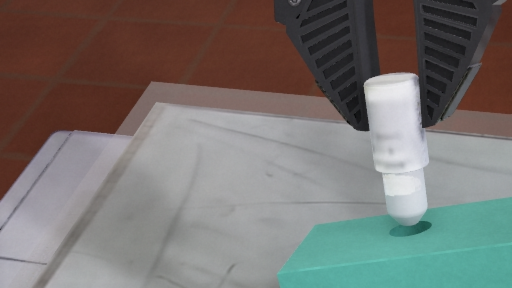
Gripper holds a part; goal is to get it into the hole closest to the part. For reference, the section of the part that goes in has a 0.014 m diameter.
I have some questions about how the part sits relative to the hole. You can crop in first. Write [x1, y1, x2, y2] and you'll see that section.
[280, 80, 480, 280]
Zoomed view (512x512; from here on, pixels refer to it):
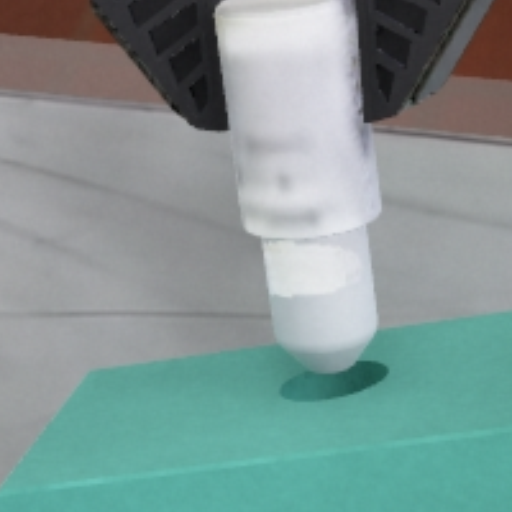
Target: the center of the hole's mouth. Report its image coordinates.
x=333, y=380
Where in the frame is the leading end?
x=330, y=366
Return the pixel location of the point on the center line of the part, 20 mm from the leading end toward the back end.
x=313, y=227
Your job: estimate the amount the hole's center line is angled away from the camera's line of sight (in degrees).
72
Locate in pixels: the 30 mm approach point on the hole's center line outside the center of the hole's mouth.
x=285, y=171
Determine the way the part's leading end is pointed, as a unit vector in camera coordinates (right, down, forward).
[0.16, 0.95, 0.26]
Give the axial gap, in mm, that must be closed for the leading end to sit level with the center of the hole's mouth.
1.9 mm
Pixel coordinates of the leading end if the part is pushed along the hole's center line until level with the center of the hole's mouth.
x=333, y=380
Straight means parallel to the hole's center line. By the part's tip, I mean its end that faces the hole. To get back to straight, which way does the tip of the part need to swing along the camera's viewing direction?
Toward the camera
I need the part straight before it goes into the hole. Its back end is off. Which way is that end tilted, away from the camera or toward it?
Toward the camera.
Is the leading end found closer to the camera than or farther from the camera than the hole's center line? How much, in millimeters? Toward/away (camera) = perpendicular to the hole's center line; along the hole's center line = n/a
0.3 mm farther
